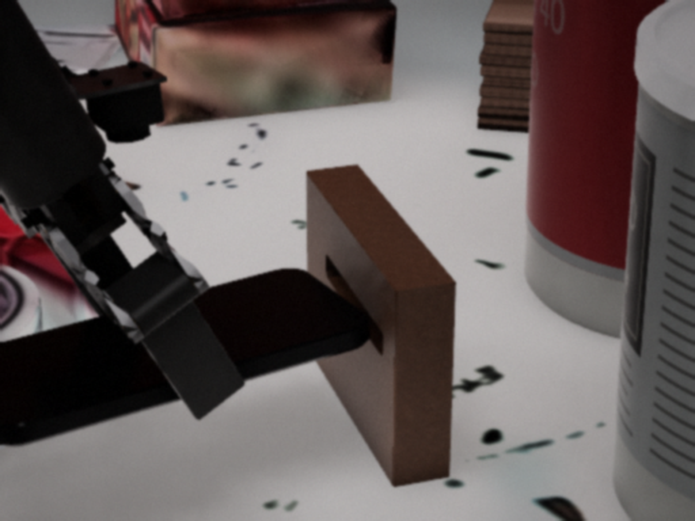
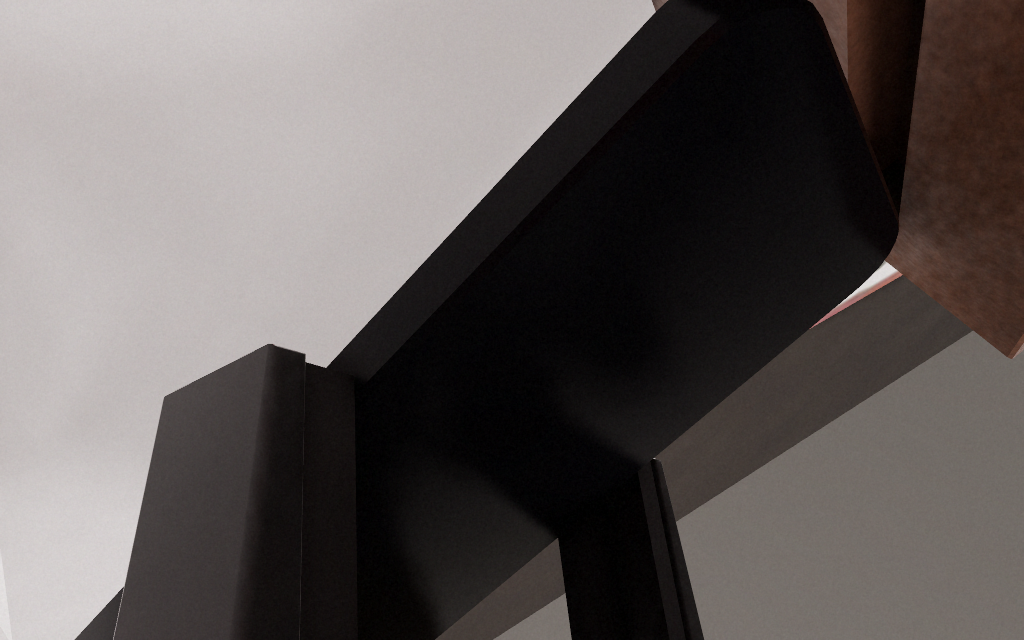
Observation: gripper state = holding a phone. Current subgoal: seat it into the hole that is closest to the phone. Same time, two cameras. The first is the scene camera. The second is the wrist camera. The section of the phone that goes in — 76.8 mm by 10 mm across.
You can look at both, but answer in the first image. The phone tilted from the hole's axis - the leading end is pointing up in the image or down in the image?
up
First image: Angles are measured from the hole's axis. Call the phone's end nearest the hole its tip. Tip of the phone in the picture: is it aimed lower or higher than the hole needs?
higher
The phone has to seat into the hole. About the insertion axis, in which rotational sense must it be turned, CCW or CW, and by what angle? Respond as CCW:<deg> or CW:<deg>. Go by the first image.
CW:5
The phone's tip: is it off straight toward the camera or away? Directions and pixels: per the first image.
Away, by 7°.
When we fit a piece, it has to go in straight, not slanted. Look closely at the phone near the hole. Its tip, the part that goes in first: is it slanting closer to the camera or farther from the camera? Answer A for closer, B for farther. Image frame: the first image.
B
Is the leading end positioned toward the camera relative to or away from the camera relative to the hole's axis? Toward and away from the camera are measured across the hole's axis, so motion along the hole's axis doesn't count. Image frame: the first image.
away
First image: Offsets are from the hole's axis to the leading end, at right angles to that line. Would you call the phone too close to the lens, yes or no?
No
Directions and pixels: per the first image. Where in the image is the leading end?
x=338, y=301
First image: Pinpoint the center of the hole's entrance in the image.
x=353, y=303
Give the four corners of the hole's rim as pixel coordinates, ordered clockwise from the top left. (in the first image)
x=325, y=252, x=383, y=334, x=383, y=358, x=325, y=275
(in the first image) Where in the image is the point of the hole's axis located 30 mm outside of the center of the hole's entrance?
x=285, y=313
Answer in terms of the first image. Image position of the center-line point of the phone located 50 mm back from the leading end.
x=229, y=331
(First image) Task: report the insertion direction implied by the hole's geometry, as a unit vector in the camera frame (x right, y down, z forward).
[0.95, -0.14, 0.28]
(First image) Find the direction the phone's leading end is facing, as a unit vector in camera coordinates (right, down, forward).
[0.89, -0.24, 0.39]
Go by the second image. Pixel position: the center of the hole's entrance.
x=878, y=98
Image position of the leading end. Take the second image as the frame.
x=850, y=125
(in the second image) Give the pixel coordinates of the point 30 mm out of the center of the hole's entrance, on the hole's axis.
x=714, y=239
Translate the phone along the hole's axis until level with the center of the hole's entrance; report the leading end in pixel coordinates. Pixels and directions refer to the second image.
x=885, y=95
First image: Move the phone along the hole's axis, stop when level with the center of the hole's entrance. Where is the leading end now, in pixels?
x=352, y=299
